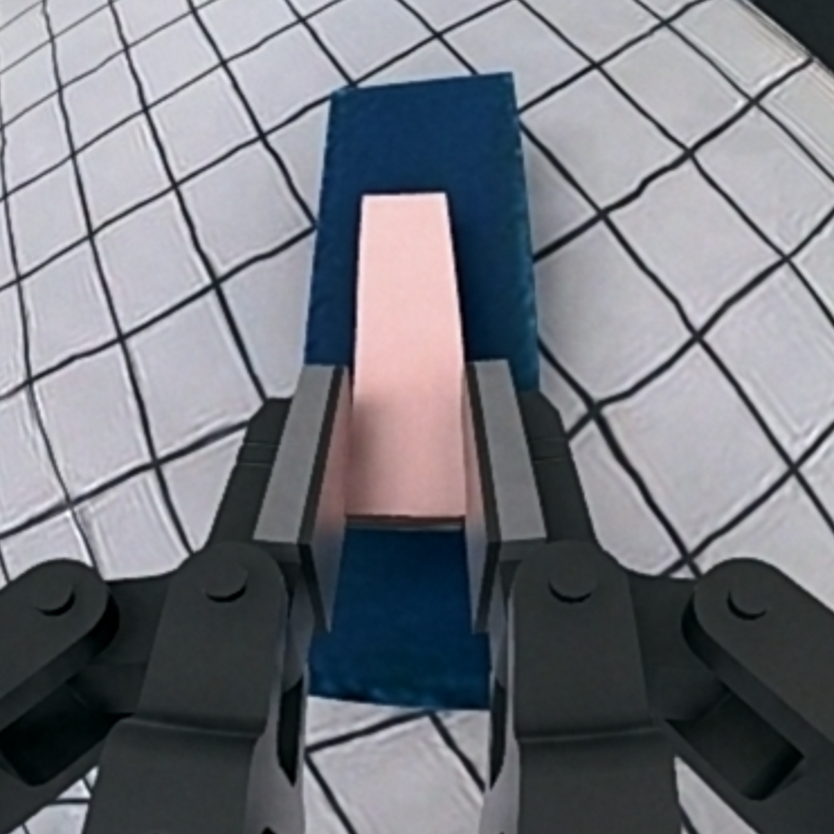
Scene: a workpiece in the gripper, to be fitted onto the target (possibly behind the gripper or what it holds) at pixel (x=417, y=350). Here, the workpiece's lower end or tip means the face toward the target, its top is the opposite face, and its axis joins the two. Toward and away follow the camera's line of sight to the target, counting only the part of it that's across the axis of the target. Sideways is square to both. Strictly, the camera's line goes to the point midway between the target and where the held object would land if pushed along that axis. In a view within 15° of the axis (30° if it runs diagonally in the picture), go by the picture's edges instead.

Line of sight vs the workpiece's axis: 31°
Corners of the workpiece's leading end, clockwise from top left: (364, 209), (447, 206), (463, 530), (344, 530)
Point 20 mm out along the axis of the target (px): (402, 321)
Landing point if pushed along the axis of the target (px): (418, 366)
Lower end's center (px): (406, 345)
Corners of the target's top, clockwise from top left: (329, 86), (513, 68), (534, 713), (269, 692)
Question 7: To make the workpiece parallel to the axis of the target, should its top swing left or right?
Left
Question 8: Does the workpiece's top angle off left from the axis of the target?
No
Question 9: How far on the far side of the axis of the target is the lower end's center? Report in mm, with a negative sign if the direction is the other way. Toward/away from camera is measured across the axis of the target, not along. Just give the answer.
-3.5
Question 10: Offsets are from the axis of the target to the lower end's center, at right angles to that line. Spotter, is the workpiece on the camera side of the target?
Yes
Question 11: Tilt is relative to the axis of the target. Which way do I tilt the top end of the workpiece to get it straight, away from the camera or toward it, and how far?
Toward the camera, 10 degrees
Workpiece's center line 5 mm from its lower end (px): (405, 332)
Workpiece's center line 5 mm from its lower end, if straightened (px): (402, 337)
